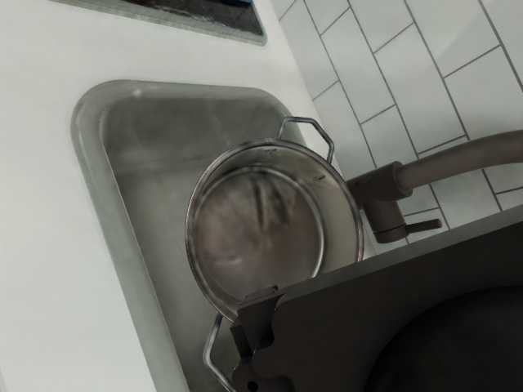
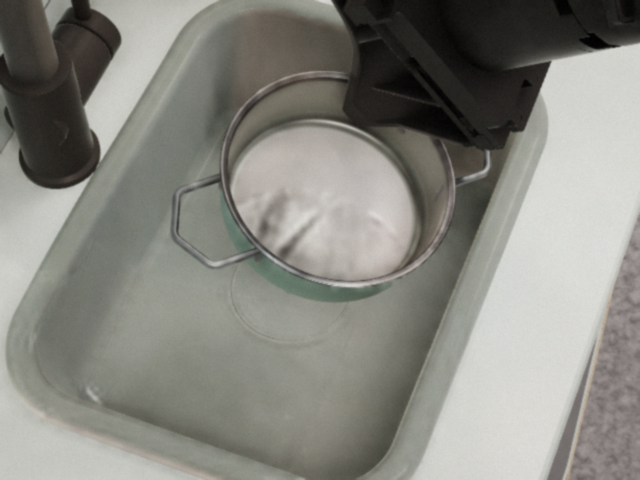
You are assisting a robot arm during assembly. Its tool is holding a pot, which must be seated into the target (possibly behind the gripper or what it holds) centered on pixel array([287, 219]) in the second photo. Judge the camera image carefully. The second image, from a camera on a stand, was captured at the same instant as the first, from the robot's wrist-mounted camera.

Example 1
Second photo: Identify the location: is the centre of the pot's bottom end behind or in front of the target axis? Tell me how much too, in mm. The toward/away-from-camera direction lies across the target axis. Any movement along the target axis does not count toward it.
10.9 mm in front

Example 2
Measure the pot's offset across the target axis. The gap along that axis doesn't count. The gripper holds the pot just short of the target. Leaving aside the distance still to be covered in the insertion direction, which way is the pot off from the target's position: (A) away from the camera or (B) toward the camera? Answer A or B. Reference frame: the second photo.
B

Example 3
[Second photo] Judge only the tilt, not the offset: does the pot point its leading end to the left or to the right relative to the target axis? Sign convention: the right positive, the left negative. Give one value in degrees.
-14

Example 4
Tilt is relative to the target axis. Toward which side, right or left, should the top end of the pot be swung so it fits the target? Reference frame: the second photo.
left

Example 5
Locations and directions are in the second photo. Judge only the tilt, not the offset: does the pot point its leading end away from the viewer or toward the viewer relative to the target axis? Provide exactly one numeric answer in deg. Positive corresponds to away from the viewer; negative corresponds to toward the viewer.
8

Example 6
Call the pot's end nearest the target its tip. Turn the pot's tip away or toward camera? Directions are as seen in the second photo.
toward
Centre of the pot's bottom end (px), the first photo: [262, 235]
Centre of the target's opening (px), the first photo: [263, 236]
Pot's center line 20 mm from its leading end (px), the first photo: [277, 231]
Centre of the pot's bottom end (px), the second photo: [323, 208]
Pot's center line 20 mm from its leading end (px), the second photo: [334, 187]
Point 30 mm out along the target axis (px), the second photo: [283, 180]
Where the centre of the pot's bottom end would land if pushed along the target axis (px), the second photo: [325, 237]
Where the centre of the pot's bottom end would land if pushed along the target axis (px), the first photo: [242, 241]

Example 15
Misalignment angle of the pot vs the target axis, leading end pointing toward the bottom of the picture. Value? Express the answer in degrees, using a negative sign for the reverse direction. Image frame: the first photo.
-1
